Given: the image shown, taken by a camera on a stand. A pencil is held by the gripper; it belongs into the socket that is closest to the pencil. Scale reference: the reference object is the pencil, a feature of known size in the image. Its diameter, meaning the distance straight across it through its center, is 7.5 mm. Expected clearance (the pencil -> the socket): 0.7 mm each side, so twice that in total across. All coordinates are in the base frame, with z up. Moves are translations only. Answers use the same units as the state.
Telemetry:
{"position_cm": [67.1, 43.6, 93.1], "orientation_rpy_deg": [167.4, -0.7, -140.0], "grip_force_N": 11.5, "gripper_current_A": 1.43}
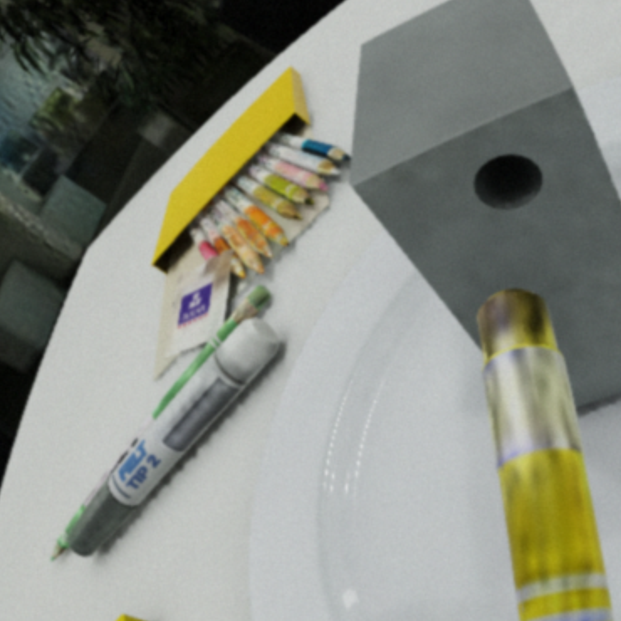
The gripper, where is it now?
[67.1, 43.6, 93.1]

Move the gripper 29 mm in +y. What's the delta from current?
[0.0, 2.9, 0.0]
